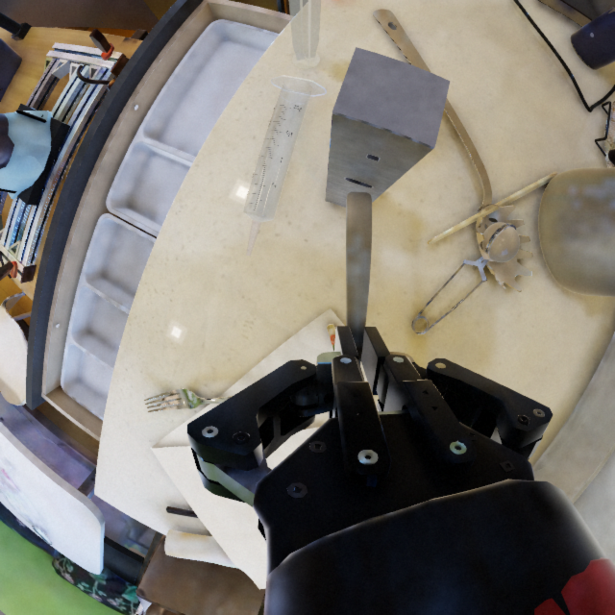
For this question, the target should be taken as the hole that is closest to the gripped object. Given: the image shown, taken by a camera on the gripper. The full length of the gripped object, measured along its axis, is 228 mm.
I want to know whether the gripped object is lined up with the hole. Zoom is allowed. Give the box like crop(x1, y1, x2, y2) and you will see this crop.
crop(260, 140, 400, 280)
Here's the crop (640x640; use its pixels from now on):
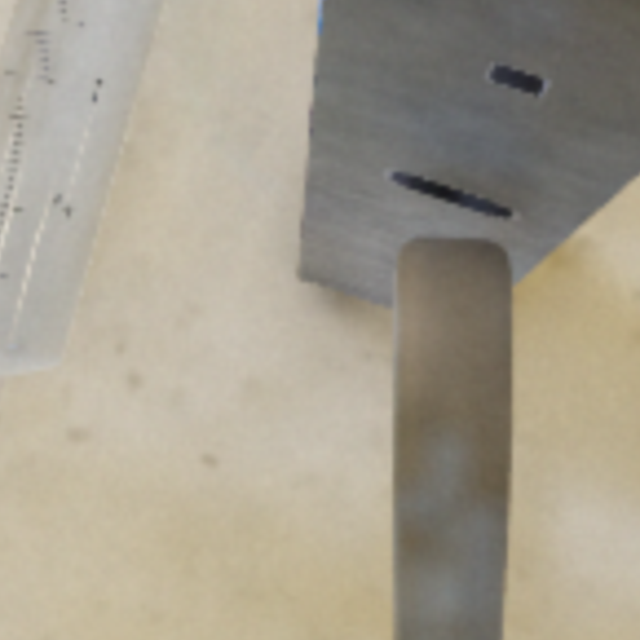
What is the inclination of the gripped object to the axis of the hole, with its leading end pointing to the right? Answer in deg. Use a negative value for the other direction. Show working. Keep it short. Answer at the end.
Leading end at (453, 238)
30 mm back along its center line: (451, 473)
If it were straight, that would be at (382, 463)
The difference has a component of 67.9 px to the right
At about 8.16 px/mm, that's 67.9 / 8.16 = 8.3 mm
Its back end leans asin(8.3 / 30) = 16° that way, so its leading end points to the left
Final answer: -16
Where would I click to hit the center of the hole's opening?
(451, 195)
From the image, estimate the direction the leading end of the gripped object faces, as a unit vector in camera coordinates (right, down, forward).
[0.03, -1.00, -0.09]
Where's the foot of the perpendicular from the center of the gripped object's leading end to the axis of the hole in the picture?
(435, 246)
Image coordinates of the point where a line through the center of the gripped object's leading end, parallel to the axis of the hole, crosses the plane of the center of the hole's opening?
(470, 184)
